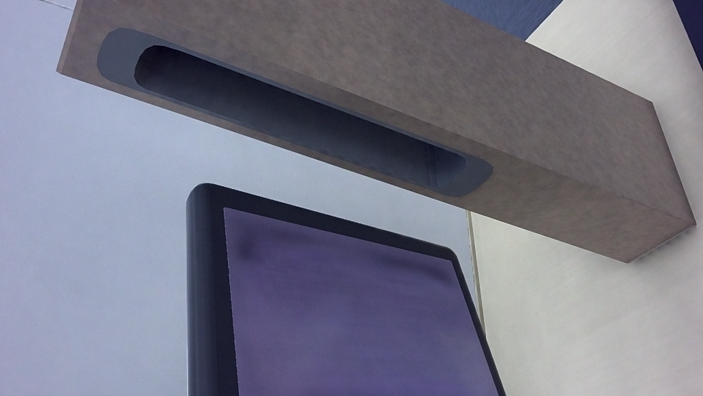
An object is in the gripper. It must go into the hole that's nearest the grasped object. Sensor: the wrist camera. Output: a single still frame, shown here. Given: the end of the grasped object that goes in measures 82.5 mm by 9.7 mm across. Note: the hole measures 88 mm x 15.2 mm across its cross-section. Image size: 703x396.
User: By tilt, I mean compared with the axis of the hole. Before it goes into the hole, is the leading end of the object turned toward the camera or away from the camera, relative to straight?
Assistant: away
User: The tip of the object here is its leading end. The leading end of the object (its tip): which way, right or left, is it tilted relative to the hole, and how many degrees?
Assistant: Left, 9°
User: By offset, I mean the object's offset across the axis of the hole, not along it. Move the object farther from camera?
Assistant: No
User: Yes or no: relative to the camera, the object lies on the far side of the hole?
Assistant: Yes
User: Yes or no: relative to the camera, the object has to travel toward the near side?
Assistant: Yes
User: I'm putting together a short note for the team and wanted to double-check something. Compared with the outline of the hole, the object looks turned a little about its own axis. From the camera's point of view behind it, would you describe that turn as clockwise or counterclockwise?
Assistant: Clockwise
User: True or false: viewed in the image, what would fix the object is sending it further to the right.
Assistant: False
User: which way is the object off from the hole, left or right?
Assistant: right
